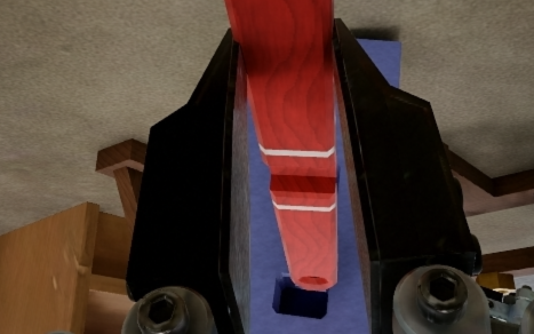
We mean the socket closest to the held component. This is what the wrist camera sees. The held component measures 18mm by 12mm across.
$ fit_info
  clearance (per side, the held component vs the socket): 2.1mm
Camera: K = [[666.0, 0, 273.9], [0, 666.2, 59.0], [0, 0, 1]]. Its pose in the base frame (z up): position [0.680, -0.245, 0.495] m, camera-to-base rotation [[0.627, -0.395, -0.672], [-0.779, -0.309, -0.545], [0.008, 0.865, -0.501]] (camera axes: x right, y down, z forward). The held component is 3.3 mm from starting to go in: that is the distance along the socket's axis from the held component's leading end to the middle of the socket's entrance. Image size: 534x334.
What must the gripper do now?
Swing the held component's tail end 3° down in the image, pivoting on its leading end. Roll it 3° clockwise, as seen from its tail end. Shift the held component 6.2 mm left and 6.8 mm down in the image. Then push it straight in.
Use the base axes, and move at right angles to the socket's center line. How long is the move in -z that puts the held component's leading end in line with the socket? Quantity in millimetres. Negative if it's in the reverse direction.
-6.7
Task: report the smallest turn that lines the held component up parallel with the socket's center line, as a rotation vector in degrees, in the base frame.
[2, -2, 0]
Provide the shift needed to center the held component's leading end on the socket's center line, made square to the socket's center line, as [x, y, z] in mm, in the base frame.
[-4.3, 4.6, 6.7]
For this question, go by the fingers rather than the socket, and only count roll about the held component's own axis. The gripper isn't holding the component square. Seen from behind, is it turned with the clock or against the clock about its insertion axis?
It's turned with the clock.
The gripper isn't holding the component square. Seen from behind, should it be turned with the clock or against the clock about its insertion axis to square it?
It should be turned against the clock.
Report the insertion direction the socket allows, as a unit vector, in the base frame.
[-0.73, -0.69, 0.00]
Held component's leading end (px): (315,276)
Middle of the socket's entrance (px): (300,295)
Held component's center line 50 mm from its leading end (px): (310,237)
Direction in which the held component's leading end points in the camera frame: [0.08, 0.54, 0.84]
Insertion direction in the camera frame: [0.08, 0.50, 0.86]
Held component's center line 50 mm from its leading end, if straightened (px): (311,244)
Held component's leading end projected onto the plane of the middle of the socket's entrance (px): (315,278)
